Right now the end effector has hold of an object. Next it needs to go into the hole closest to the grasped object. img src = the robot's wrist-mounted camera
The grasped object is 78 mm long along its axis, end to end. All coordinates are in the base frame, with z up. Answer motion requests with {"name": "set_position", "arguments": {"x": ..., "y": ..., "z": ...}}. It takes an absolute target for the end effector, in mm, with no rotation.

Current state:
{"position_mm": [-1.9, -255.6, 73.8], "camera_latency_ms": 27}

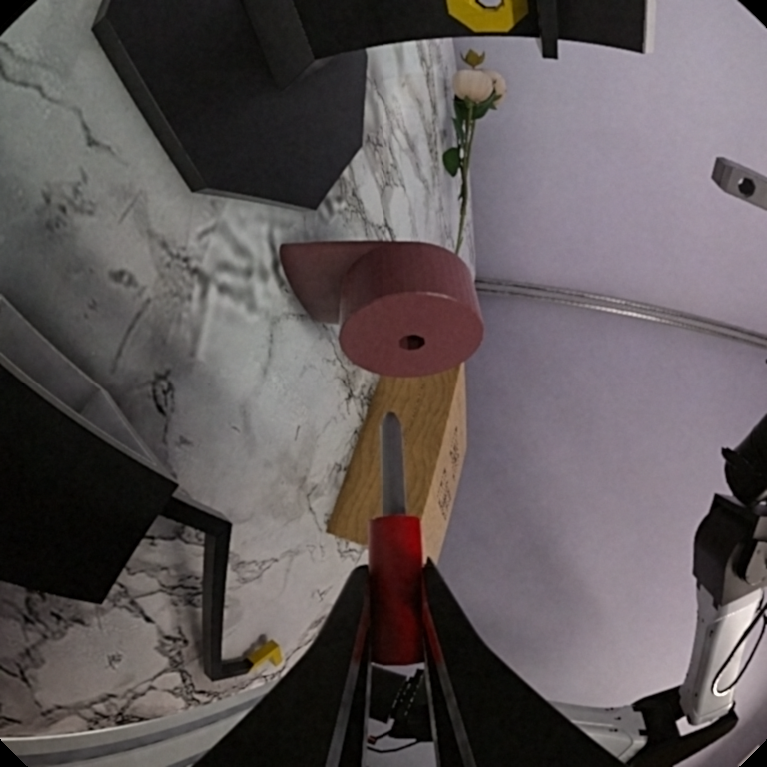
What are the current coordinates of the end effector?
[-1.9, -255.6, 73.8]
